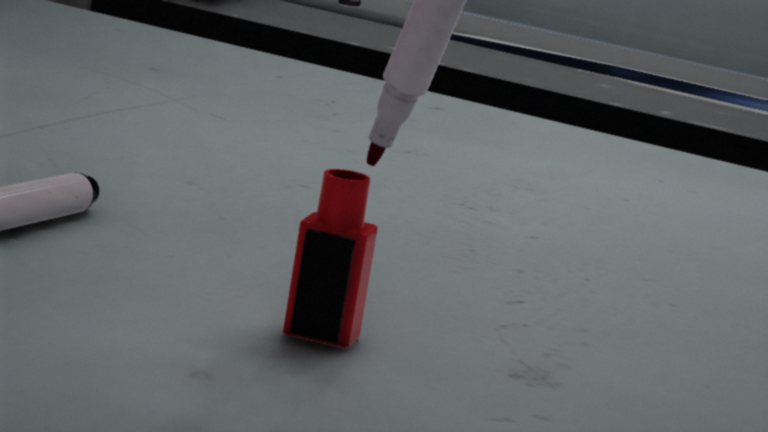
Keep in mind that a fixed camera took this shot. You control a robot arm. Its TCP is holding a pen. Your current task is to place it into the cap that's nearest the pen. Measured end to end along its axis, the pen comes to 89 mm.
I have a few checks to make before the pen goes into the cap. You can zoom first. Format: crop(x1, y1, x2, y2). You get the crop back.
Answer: crop(290, 0, 500, 210)
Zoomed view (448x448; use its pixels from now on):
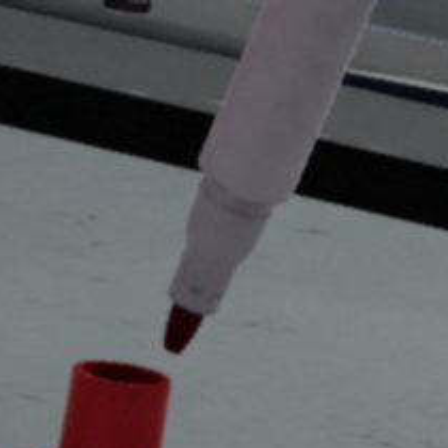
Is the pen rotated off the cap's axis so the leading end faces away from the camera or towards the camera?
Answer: Away
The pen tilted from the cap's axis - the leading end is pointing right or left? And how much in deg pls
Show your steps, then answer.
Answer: Leading end at (171, 350)
30 mm back along its center line: (292, 65)
If it were straight, that would be at (223, 30)
The difference has a component of 72.5 px right
At about 11.13 px/mm, that's 72.5 / 11.13 = 6.5 mm
Its upper end leans asin(6.5 / 30) = 13° that way, so its leading end points left
So: 13 deg left
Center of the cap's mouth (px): (122, 373)
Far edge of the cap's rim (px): (123, 364)
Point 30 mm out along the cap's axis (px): (173, 52)
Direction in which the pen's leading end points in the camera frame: [-0.36, 0.84, 0.41]
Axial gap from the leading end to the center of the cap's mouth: 2.4 mm
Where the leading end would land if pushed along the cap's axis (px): (167, 376)
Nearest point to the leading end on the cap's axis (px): (126, 347)
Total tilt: 17 deg
